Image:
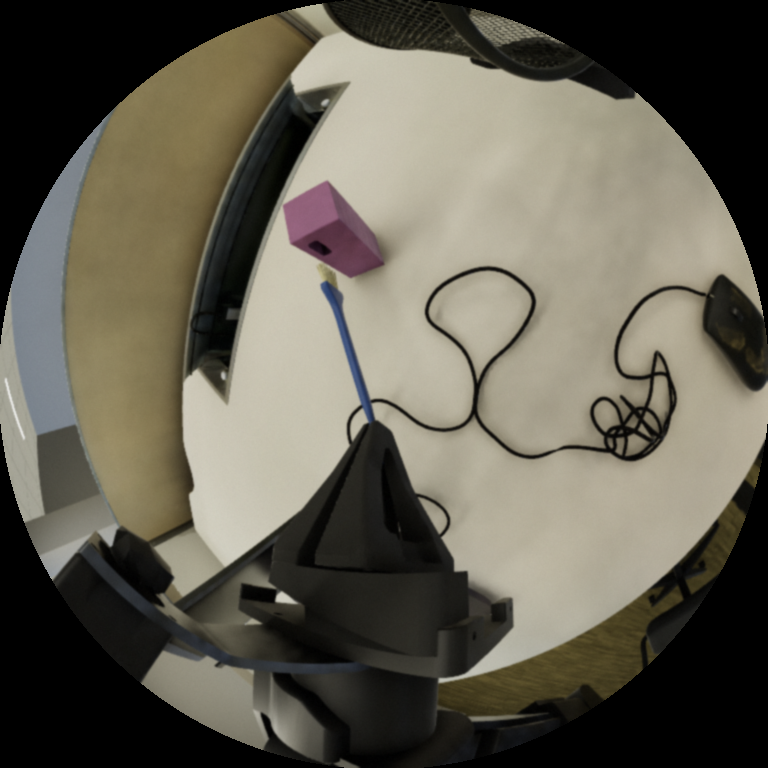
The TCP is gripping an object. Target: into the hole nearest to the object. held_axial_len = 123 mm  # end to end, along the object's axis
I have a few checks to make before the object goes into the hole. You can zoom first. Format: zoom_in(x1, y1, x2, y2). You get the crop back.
zoom_in(230, 210, 430, 410)
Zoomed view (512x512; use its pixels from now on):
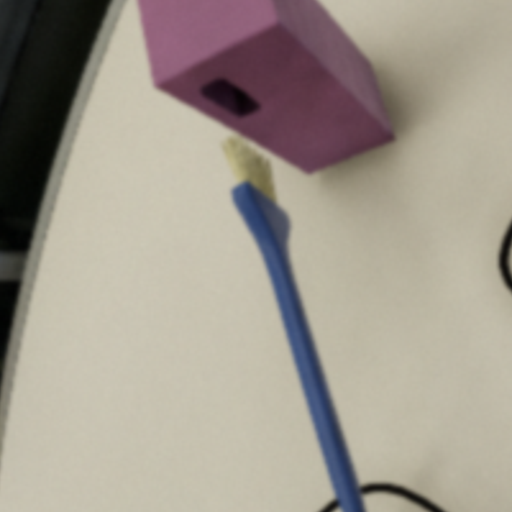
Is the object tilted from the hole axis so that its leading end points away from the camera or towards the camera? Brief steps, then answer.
If it were straight, the object would be seen about 65° from end-on
It's seen about 52° from end-on
Its back end leans 65 - 52 = 13° towards the camera, so its leading end points away from the camera
So: away
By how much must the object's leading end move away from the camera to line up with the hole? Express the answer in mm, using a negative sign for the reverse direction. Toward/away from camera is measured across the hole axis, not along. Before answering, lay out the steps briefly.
Leading end at x=245, y=150, hole at x=231, y=98
Gap along the axis ≈ 14.2 mm
Pushed straight in, it lands at x=233, y=103
Its miss has a component of 5.2 px away from the camera
Scale that way ≈ 1.82 px/mm
Offset = 5.2 / 1.82 = 2.9 mm
So: -2.9
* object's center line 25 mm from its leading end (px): x=268, y=229
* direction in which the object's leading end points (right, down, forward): [-0.31, -0.93, 0.19]
